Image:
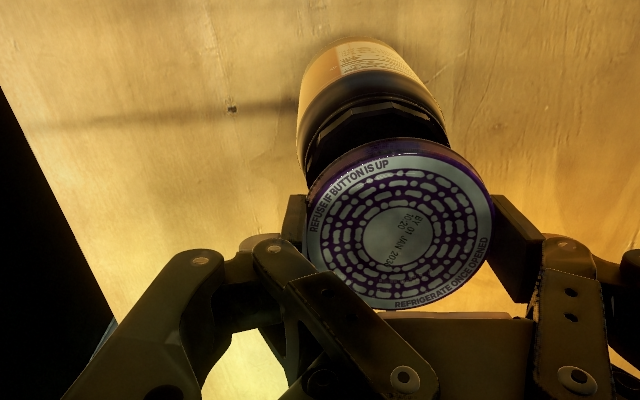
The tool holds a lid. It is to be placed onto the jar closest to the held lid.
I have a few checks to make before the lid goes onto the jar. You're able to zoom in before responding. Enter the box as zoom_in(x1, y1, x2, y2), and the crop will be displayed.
zoom_in(270, 0, 610, 340)
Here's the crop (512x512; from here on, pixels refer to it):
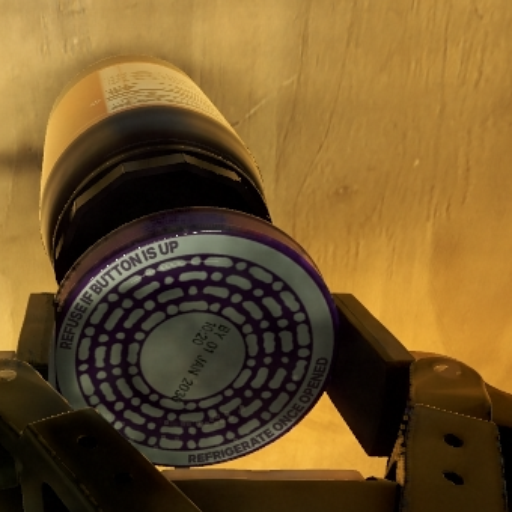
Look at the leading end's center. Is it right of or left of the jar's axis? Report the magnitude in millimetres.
right, 0.1 mm
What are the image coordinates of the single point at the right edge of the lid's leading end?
(329, 299)
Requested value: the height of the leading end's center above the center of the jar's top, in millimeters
27.1 mm
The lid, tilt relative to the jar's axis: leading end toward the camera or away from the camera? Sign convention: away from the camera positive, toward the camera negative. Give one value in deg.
1
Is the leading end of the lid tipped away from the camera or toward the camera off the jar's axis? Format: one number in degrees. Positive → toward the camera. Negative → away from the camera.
-1
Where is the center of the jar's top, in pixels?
(166, 269)
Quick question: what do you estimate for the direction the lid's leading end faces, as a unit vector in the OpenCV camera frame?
[0.00, -0.49, 0.87]
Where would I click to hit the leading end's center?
(187, 338)
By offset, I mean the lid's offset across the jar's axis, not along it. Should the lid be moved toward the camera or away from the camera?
toward the camera
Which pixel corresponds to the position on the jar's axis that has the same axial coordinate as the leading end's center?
(182, 322)
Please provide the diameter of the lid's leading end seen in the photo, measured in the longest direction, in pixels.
286 px
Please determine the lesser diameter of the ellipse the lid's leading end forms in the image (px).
237 px
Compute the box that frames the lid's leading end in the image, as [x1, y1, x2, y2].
[46, 205, 330, 445]
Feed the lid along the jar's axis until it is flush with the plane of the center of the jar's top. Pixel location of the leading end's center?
(171, 284)
